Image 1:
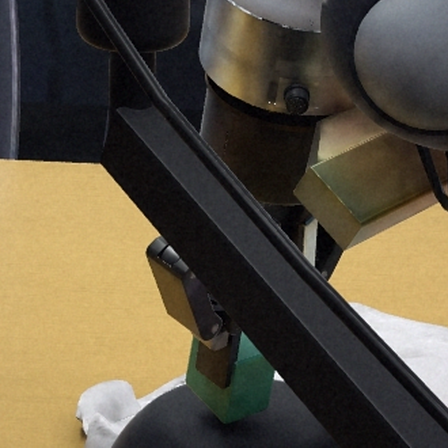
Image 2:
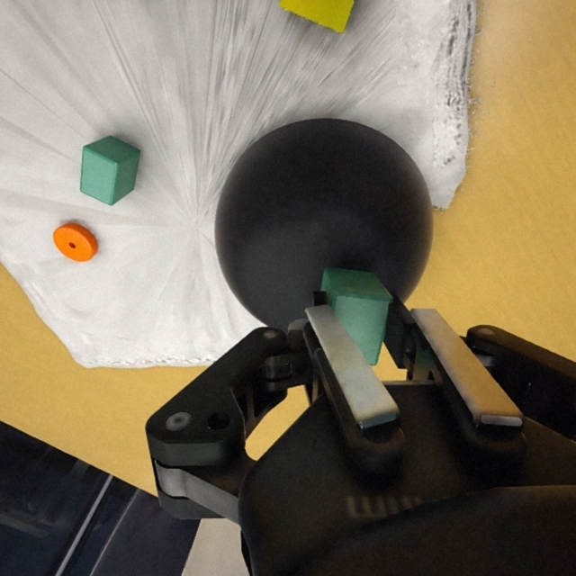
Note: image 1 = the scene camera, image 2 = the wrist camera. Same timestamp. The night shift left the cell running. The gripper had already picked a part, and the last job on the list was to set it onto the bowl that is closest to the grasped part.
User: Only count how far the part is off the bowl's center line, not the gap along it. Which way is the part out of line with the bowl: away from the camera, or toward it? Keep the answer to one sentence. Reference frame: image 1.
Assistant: It is out of line toward the camera.

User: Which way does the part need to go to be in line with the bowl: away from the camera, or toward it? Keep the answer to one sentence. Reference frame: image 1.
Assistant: It needs to go away from the camera.

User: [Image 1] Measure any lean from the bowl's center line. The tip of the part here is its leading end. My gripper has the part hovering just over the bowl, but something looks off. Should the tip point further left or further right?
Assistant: Further right.

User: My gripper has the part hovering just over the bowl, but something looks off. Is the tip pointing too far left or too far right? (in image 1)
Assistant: Too far left.

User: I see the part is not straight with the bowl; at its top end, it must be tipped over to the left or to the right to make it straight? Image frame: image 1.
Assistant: It must be tipped to the left.

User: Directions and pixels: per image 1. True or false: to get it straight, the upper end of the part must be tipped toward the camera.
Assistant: False

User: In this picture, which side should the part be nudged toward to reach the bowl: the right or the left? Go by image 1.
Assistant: It should be nudged toward the right.

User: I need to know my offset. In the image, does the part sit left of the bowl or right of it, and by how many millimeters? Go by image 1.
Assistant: Left of it, 11.7 mm
